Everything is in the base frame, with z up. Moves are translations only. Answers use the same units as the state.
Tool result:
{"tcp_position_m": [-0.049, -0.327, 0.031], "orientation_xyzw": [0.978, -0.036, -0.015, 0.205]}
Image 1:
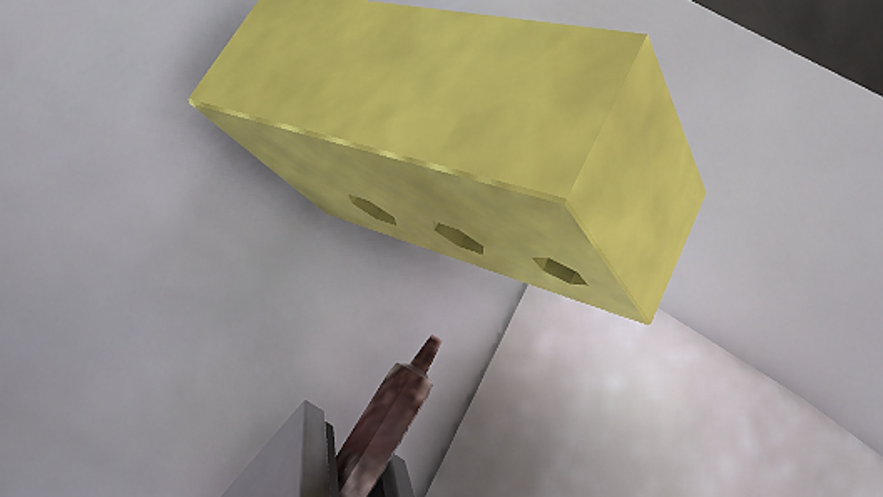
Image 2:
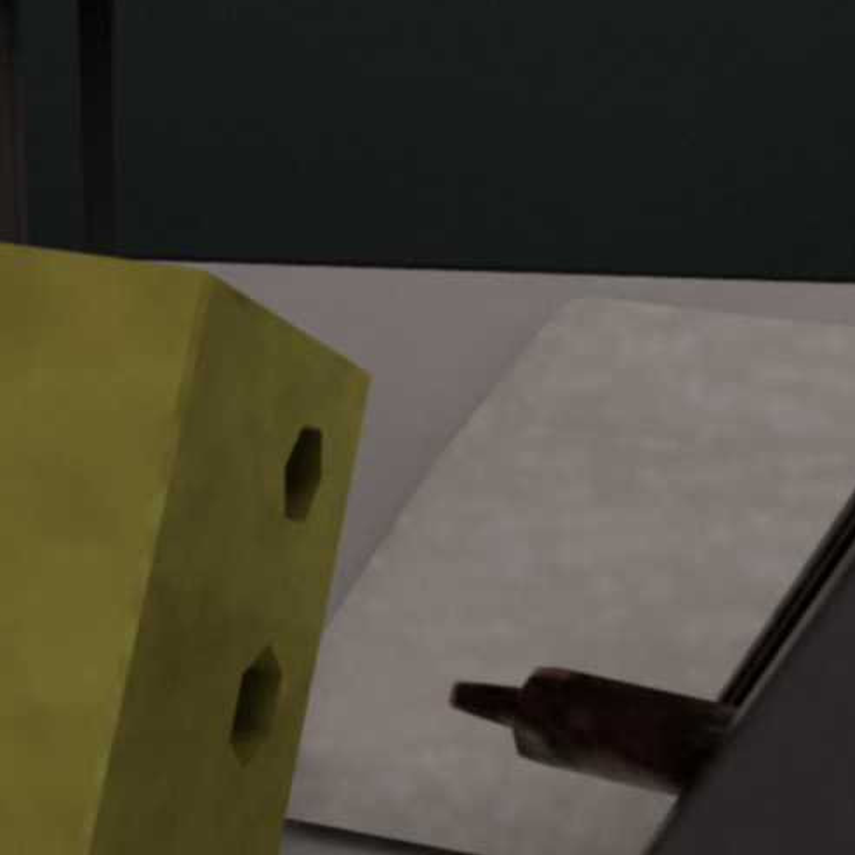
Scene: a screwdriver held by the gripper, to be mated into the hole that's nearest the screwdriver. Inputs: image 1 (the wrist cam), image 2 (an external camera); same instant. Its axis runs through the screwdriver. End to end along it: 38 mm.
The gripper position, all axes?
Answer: [-0.049, -0.327, 0.031]
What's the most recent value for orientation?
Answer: [0.978, -0.036, -0.015, 0.205]
